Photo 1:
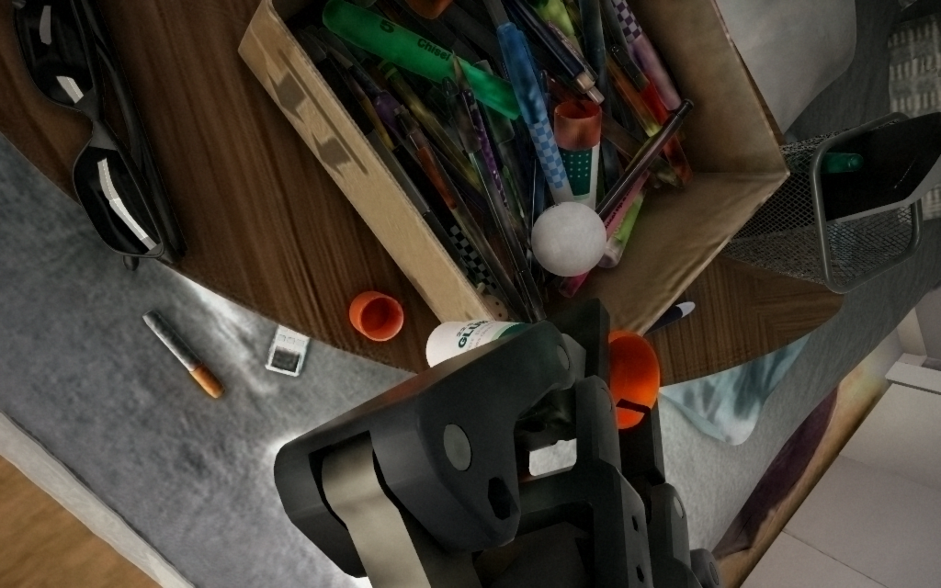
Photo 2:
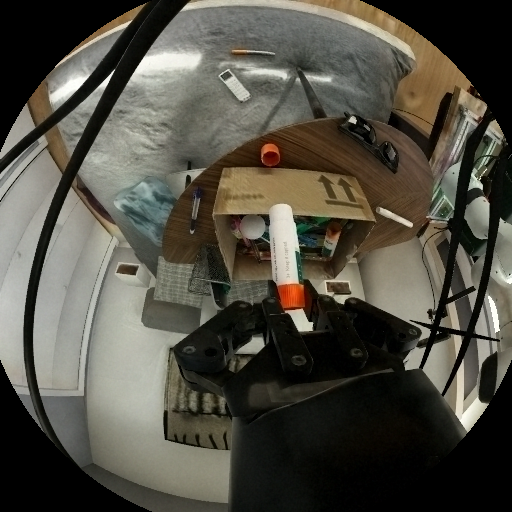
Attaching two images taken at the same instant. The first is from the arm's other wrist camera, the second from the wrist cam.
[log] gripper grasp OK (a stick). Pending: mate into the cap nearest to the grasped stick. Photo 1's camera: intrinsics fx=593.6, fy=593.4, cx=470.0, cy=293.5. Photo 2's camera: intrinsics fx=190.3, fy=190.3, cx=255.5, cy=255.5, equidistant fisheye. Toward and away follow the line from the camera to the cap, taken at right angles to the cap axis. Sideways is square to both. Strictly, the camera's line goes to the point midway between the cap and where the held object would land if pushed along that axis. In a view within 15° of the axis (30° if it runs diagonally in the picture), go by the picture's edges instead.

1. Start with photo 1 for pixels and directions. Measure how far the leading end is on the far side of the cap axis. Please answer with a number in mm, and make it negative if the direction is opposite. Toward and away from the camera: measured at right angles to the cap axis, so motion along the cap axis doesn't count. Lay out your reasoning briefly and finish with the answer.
Photo 1: leading end at (451, 349), cap at (381, 318)
Photo 2: leading end at (280, 210), cap at (270, 158)
Let g be the gap along the axis, d the offset away from photo 1's camera, and s the offset downward in photo 1
s ≈ -2.5 mm
In photo 1 it looks 31.2 mm out along the axis: 0.33 g + 0.94 d + 0.01 s = 31.2
In photo 2 it looks 53.9 mm out along the axis: 0.5 g + 0.17 d - 0.85 s = 53.9
Solving: g = 104.8 mm, d = -3.6 mm
Answer: -3.6

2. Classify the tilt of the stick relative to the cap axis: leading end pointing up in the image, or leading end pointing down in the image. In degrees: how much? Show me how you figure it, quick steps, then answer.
Leading end at (451, 349)
50 mm back along its center line: (522, 362)
If it were straight, that would be at (510, 380)
The difference has a component of 21.9 px up in the image
At about 2.97 px/mm, that's 21.9 / 2.97 = 7.4 mm
Its rear end leans asin(7.4 / 50) = 9° that way, so its leading end points down in the image
Answer: Down, 9 degrees

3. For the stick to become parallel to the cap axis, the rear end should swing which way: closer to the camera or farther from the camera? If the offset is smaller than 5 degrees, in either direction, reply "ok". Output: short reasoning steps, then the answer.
Leading end at (451, 349)
50 mm back along its center line: (522, 362)
If it were straight, that would be at (510, 380)
The difference has a component of 2.7 px farther from the camera
At about 2.51 px/mm, that's 2.7 / 2.51 = 1.1 mm
Its rear end leans asin(1.1 / 50) = 1° that way, so its leading end points closer to the camera
Answer: ok

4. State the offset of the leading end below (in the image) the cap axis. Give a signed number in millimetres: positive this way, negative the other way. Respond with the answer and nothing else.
-2.5
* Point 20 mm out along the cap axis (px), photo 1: (392, 324)
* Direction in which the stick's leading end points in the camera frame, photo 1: [-0.51, 0.00, 0.86]
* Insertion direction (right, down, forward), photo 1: [-0.43, -0.12, 0.90]
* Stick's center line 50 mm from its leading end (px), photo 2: (285, 255)
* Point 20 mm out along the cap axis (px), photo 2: (271, 166)
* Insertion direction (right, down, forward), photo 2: [0.00, -0.86, 0.51]
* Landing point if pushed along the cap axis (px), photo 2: (273, 159)
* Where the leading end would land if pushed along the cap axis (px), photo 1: (379, 311)

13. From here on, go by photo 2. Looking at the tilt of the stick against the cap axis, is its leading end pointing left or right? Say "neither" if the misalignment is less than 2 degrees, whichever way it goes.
neither
